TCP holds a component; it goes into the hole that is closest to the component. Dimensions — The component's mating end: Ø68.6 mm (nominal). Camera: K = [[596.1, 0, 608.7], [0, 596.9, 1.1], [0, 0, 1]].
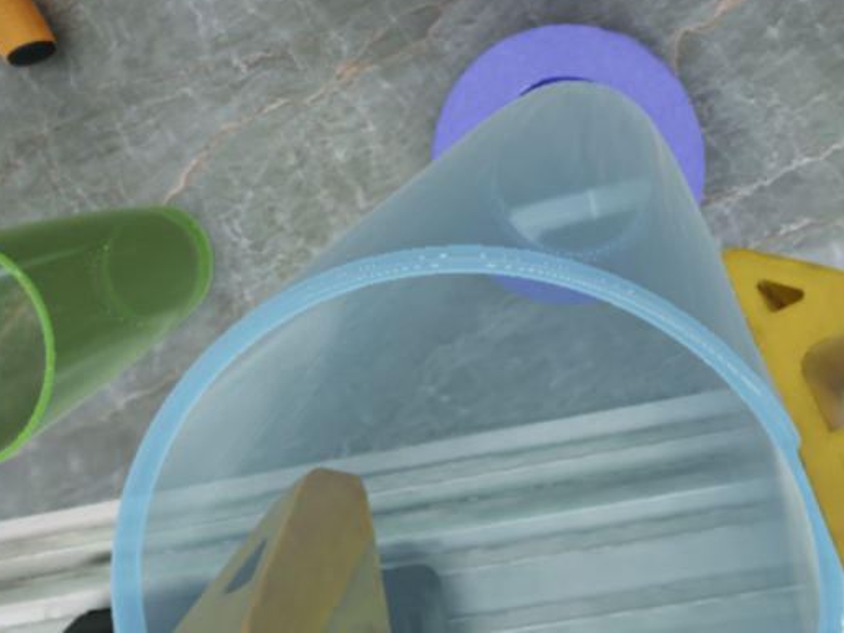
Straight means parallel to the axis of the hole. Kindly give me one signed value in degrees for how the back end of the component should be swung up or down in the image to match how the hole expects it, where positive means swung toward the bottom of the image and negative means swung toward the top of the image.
-7°
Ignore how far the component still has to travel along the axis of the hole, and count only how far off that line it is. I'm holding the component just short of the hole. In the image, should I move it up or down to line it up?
down
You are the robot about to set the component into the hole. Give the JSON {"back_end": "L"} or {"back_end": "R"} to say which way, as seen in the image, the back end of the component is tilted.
{"back_end": "R"}
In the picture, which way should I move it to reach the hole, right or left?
left
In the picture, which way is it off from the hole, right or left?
right
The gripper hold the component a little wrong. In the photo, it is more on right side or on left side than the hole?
Right side
